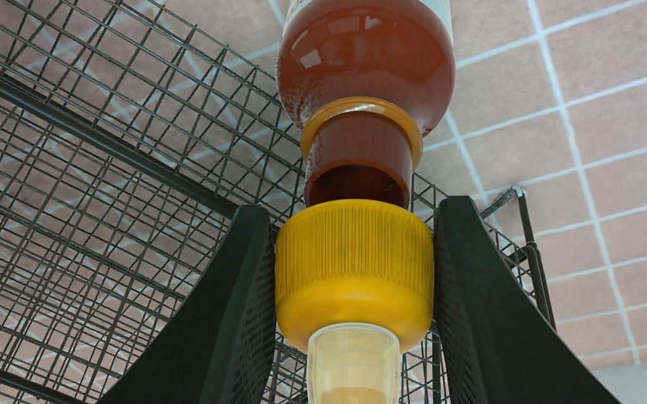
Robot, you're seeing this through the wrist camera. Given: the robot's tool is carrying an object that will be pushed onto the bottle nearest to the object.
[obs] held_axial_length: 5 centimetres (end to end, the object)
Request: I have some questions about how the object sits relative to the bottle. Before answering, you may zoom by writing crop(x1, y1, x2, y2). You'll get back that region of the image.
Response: crop(120, 20, 500, 400)
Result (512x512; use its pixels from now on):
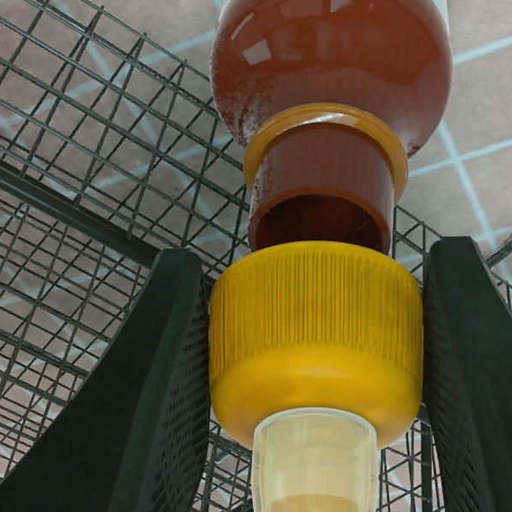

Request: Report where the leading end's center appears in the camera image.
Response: [315, 302]

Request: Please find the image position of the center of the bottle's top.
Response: [318, 242]

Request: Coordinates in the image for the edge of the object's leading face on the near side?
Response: [322, 238]

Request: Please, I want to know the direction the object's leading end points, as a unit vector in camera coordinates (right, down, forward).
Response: [0.02, -0.80, 0.60]

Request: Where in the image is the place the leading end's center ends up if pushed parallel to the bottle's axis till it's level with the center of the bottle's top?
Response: [321, 233]

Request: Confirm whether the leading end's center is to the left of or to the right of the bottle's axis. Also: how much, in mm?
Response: 0 mm

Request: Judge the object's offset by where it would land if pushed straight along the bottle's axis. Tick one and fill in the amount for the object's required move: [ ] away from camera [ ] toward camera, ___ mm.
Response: Away from camera, 2 mm

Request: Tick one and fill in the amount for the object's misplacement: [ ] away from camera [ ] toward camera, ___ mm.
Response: Toward camera, 2 mm

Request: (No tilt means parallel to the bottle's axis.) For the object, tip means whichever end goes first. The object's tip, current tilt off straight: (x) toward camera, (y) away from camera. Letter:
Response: x

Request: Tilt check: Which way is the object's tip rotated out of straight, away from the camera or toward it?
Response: The tip is rotated 9° toward the camera.

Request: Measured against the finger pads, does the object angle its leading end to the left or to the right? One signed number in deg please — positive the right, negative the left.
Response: 0
